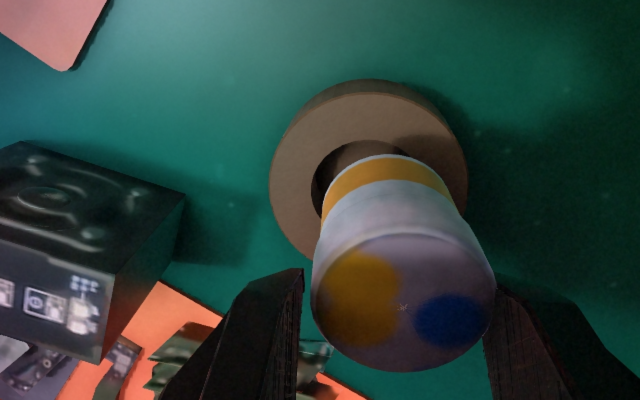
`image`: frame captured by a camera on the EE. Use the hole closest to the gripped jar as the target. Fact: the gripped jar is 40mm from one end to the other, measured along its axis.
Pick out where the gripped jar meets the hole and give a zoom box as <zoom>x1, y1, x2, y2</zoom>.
<zoom>220, 40, 510, 330</zoom>
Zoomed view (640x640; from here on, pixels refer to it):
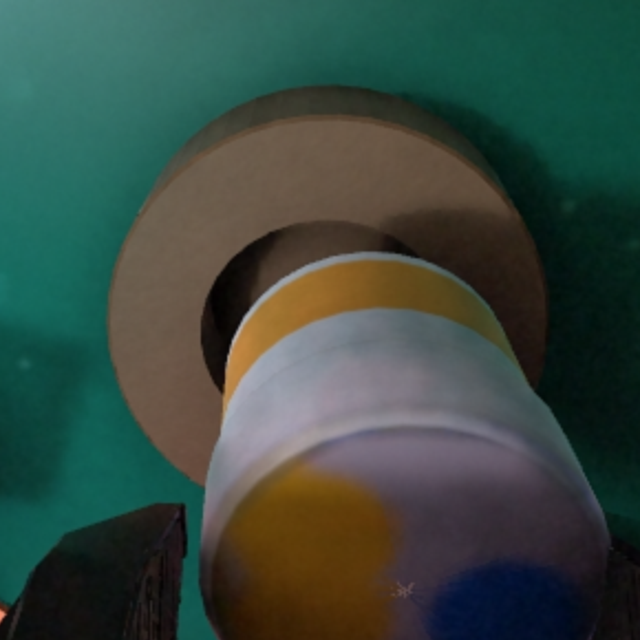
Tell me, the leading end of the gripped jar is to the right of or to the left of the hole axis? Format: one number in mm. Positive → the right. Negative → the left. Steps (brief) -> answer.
Leading end at [366, 375], hole at [324, 336]
Gap along the axis ≈ 21.8 mm
Pushed straight in, it lands at [359, 306]
Its miss has a component of 36.7 px to the right
Scale that way ≈ 7.67 px/mm
Offset = 36.7 / 7.67 = 4.8 mm
=> 4.8
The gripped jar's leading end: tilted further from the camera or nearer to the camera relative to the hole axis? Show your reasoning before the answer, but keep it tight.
Leading end at [366, 375]
30 mm back along its center line: [385, 526]
If it were straight, that would be at [379, 516]
The difference has a component of 10.3 px further from the camera
At about 9.76 px/mm, that's 10.3 / 9.76 = 1.1 mm
Its rear end leans asin(1.1 / 30) = 2° that way, so its leading end points nearer to the camera
=> Nearer
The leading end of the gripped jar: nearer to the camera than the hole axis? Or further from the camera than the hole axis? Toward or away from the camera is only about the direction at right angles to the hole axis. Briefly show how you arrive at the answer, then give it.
Leading end at [366, 375], hole at [324, 336]
Gap along the axis ≈ 21.8 mm
Pushed straight in, it lands at [359, 306]
Its miss has a component of 28.5 px nearer to the camera
Scale that way ≈ 7.09 px/mm
Offset = 28.5 / 7.09 = 4.0 mm
=> Nearer
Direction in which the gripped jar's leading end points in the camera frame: [0.06, -0.43, 0.90]
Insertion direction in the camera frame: [0.08, -0.40, 0.91]
